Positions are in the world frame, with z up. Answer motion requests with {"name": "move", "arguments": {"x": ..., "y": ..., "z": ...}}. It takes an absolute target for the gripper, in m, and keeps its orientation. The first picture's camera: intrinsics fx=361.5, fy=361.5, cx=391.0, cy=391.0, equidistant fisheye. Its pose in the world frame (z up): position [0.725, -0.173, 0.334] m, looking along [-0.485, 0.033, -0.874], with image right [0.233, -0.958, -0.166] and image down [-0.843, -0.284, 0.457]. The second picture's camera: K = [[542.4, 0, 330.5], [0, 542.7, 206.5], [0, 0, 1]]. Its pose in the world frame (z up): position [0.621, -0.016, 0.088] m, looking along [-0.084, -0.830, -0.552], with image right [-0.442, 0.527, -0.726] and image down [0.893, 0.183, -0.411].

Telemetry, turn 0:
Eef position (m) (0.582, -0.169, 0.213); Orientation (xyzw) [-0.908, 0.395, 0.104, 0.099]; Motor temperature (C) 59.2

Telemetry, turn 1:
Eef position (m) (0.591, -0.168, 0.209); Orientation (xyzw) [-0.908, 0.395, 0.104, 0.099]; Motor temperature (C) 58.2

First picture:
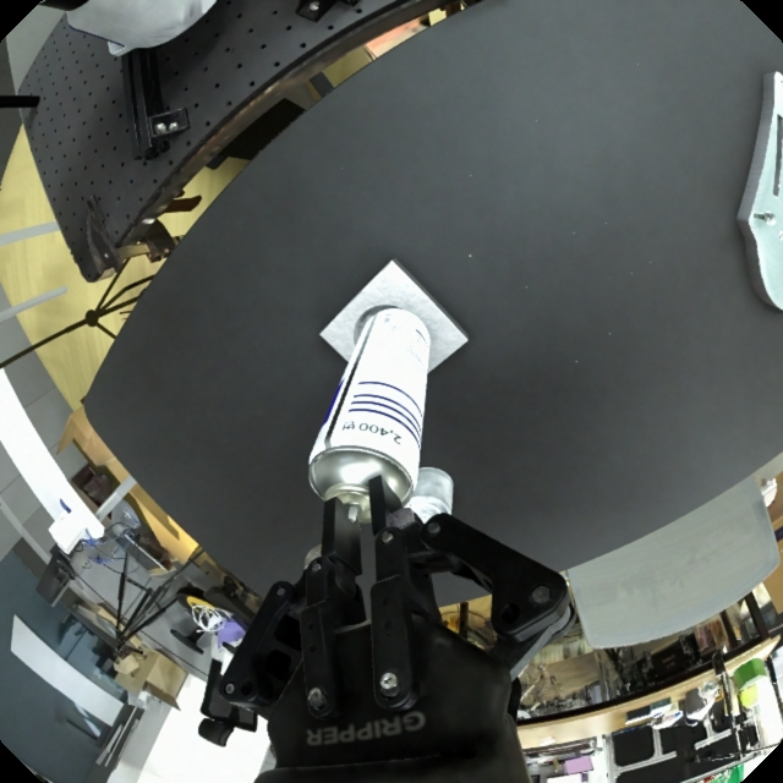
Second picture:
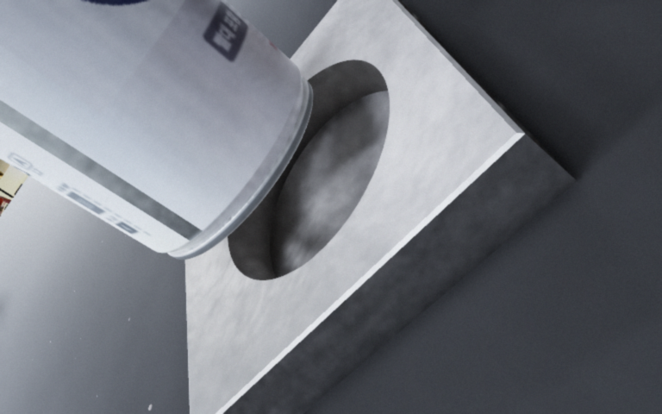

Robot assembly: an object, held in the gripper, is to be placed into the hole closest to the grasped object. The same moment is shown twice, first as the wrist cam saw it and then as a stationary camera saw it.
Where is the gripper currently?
(0.591, -0.168, 0.209)
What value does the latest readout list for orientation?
[-0.908, 0.395, 0.104, 0.099]
